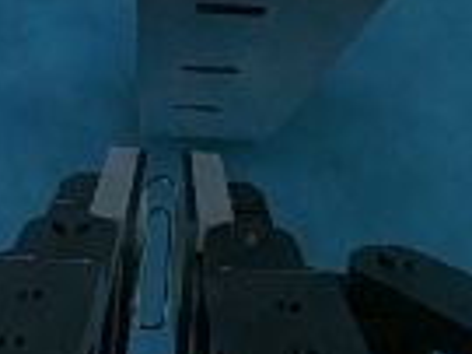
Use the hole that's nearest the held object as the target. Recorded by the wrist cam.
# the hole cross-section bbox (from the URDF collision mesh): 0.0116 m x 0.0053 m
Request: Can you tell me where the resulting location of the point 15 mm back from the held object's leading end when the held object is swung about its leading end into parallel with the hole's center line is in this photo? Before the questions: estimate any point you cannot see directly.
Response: (157, 259)

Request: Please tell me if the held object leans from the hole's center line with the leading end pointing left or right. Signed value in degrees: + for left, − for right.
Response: 0

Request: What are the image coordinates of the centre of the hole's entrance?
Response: (210, 69)

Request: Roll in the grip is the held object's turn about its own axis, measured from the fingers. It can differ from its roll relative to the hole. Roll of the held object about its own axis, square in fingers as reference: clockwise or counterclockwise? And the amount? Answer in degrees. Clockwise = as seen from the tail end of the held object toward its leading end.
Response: Unclear from this view: probably between 12 degrees clockwise and 29 degrees counterclockwise. A closer look or another angle would help.

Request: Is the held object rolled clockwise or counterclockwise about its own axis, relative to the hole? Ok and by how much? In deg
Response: Hard to tell from this view: somewhere between 33 degrees clockwise and 9 degrees counterclockwise. A closer look or another angle would help.

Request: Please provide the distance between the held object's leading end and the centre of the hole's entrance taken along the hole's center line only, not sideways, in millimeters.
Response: 21

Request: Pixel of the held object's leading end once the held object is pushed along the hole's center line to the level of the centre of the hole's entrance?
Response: (169, 67)

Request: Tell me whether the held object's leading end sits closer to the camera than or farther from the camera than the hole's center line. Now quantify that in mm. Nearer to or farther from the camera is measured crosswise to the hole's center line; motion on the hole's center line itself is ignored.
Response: Unclear from this view: somewhere between 9 mm closer and 4 mm farther. I'd look again from closer, or from another side.

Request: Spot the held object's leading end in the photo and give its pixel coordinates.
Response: (162, 175)

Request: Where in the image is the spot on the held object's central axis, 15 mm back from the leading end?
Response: (156, 256)

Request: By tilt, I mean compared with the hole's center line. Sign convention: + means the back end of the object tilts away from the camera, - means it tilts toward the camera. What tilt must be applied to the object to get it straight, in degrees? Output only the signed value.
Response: +15

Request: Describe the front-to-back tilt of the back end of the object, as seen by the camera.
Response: Leaning toward the camera
